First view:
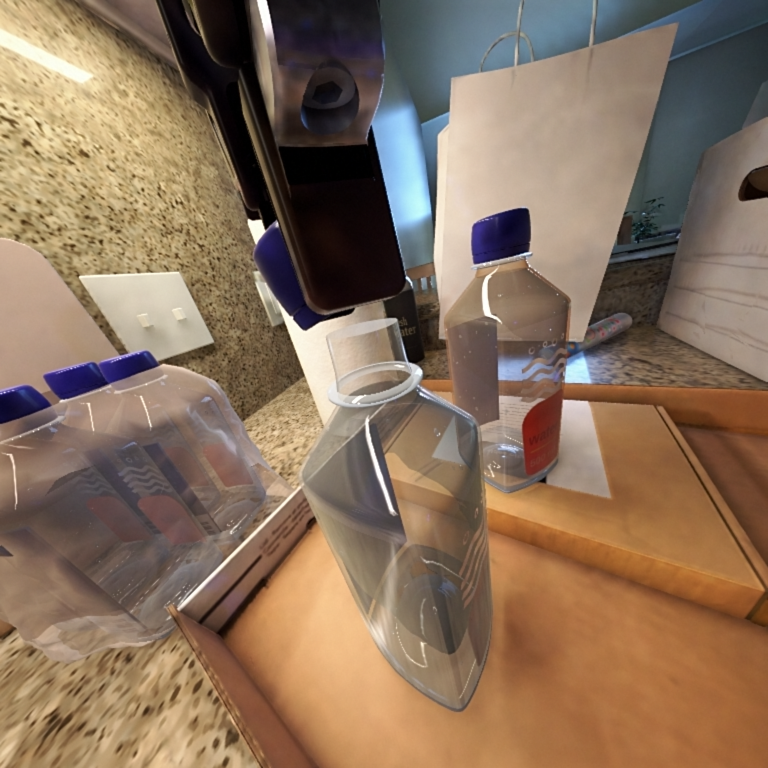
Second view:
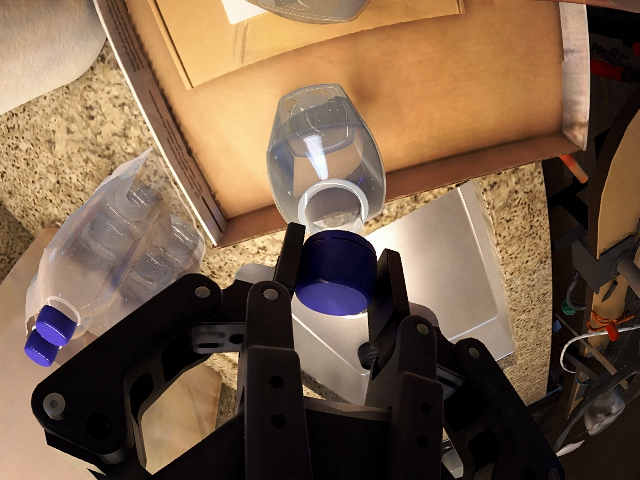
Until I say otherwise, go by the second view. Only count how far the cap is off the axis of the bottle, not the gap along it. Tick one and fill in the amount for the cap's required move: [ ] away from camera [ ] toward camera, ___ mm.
Toward camera, 3 mm

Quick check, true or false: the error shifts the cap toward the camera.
False

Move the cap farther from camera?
No

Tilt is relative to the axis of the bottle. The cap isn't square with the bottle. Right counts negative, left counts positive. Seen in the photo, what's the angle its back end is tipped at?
14.1°

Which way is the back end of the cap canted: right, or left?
It's canted left.

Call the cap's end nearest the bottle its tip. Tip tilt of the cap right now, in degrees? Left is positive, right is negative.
-14.1°

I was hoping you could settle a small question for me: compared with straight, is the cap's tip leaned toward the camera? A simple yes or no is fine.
Yes

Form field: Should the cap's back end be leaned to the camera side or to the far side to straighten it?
The back end should be leaned 12.9° to the camera side.
